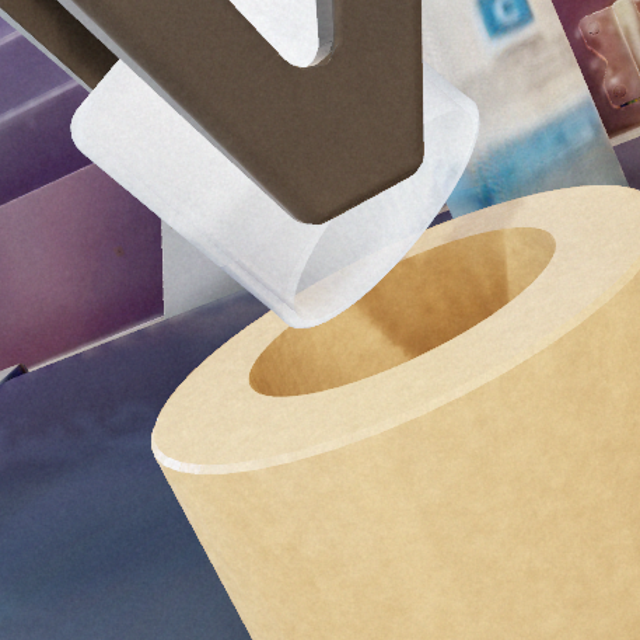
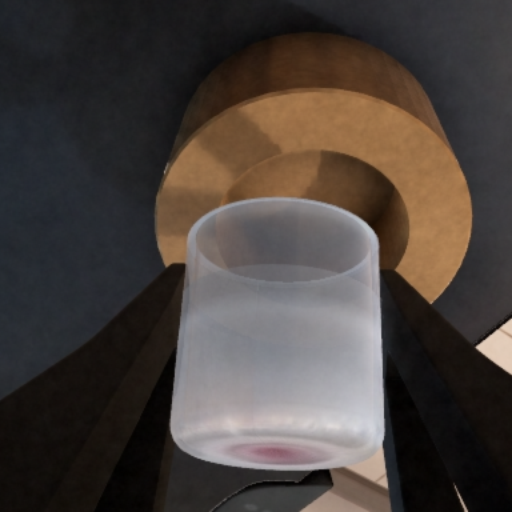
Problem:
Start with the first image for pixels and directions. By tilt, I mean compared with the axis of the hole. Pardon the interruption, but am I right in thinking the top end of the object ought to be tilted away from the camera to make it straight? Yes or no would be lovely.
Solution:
Yes
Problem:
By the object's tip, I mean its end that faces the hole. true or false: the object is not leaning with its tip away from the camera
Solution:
false
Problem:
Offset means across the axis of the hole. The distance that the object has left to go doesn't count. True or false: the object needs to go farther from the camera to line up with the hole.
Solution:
False
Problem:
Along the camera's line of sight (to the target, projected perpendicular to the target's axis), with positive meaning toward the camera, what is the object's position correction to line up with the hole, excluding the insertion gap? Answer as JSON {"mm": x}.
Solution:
{"mm": 6.9}
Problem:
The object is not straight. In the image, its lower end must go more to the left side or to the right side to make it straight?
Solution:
left
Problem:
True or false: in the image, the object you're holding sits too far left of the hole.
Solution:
False
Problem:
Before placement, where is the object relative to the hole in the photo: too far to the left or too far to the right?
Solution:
It's too far to the right.
